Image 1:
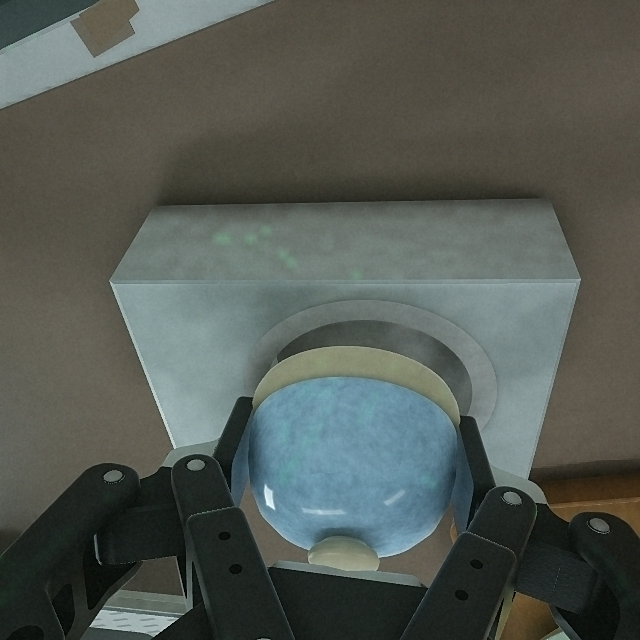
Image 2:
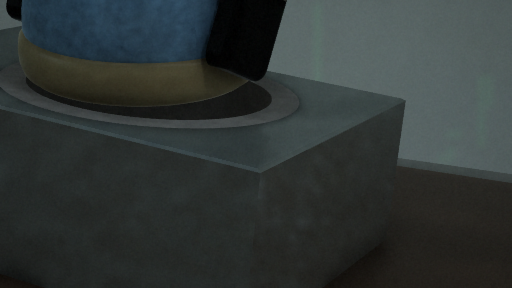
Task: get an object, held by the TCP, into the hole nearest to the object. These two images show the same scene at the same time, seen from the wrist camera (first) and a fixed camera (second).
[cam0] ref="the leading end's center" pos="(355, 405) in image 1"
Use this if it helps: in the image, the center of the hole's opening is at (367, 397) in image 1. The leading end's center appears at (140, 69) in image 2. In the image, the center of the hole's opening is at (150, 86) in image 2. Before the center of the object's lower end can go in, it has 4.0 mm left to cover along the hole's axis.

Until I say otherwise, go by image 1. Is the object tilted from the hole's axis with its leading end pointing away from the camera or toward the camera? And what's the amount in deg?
Toward, 7°

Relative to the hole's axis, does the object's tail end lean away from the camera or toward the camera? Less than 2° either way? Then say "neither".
Away

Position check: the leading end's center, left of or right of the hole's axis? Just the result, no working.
Left

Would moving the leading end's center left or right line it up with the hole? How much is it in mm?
Right, 3.8 mm
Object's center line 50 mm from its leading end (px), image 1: (343, 563)
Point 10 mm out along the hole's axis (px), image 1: (366, 421)
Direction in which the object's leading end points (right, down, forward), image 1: [0.10, -0.74, 0.66]
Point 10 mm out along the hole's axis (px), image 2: (153, 50)
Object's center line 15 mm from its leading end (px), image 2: (140, 16)
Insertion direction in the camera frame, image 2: [-0.10, 0.96, 0.27]
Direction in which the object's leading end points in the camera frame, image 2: [-0.03, 0.93, 0.37]
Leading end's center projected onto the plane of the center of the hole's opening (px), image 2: (139, 83)
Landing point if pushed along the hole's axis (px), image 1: (356, 395)

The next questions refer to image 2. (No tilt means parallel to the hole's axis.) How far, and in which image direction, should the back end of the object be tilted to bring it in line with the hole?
5° to the right

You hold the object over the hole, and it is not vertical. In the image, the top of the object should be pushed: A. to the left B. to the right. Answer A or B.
B
